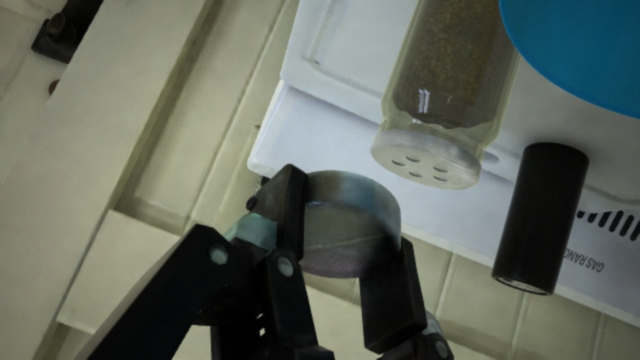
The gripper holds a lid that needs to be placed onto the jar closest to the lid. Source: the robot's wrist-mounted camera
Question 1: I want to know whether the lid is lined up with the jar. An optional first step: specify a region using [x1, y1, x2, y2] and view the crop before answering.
[200, 30, 530, 360]
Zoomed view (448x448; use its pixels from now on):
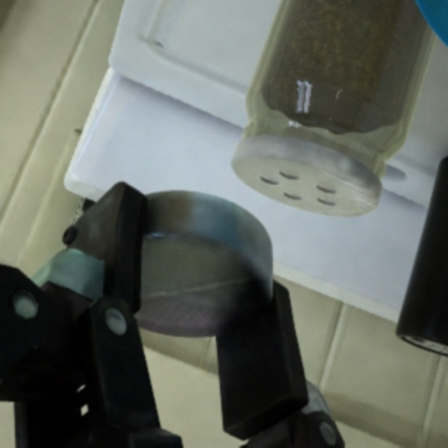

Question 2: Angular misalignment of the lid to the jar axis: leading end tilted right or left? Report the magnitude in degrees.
Left, 12.8°

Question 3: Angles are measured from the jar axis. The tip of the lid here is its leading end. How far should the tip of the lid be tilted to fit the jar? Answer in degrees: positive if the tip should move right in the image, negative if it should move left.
+12.8°

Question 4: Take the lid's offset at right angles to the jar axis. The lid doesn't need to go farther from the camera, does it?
No, it doesn't.

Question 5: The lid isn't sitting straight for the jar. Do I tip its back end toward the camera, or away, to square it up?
Away

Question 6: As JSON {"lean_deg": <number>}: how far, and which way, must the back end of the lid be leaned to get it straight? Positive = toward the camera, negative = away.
{"lean_deg": -28.3}

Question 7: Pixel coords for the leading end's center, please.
(185, 247)

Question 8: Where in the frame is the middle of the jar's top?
(300, 188)

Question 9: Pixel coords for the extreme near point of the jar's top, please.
(314, 165)

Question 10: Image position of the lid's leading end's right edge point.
(269, 261)

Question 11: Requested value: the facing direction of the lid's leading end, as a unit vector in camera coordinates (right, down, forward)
[0.11, -0.74, 0.66]

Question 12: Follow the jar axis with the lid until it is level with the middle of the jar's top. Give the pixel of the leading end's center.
(215, 166)
